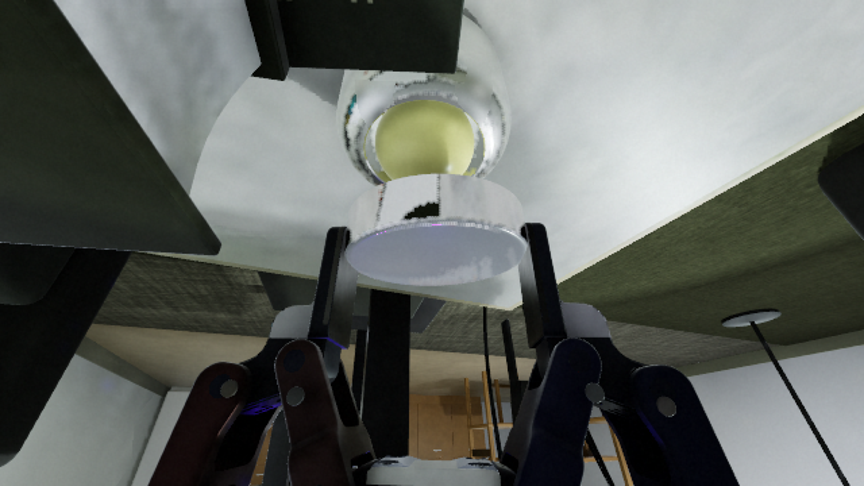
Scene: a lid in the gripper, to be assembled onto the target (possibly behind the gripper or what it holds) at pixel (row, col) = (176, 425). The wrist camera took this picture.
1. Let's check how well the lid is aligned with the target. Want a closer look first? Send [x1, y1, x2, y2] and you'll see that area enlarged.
[290, 40, 530, 280]
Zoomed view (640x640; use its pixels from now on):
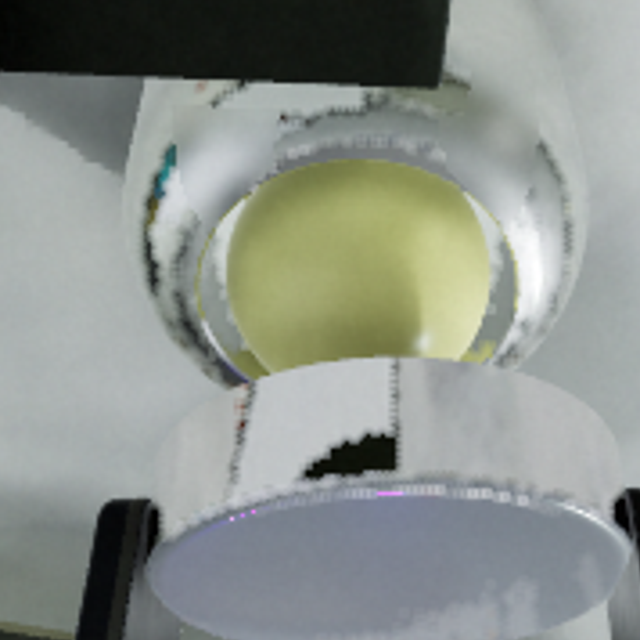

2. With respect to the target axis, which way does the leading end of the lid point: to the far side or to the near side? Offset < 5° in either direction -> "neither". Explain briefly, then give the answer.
If it were straight, the lid would be seen about 54° from end-on
It's seen about 63° from end-on
Its back end leans 63 - 54 = 9° to the far side, so its leading end points to the near side
=> Near side

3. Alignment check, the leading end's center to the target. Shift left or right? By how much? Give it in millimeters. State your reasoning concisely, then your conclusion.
Leading end at (386, 492), target at (359, 364)
Gap along the axis ≈ 21.1 mm
Pushed straight on, it lands at (381, 380)
Its miss has a component of 21.6 px right
Scale that way ≈ 6.6 px/mm
Offset = 21.6 / 6.6 = 3.3 mm
=> 3.3 mm left

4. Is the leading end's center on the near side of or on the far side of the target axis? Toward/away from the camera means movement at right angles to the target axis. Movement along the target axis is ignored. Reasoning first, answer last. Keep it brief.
Leading end at (386, 492), target at (359, 364)
Gap along the axis ≈ 21.1 mm
Pushed straight on, it lands at (381, 380)
Its miss has a component of 17.0 px to the far side
Scale that way ≈ 4.69 px/mm
Offset = 17.0 / 4.69 = 3.6 mm
=> Far side

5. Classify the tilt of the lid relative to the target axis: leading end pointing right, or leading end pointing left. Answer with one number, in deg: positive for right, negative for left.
0

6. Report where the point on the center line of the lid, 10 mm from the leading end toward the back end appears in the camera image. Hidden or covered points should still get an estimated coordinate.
(388, 559)

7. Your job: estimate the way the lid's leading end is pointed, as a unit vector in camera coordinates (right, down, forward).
[-0.03, -0.92, 0.40]

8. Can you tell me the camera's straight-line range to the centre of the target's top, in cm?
13.0 cm

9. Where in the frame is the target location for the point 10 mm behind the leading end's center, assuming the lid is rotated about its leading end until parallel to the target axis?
(388, 553)

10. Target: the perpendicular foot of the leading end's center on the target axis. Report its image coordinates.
(362, 477)
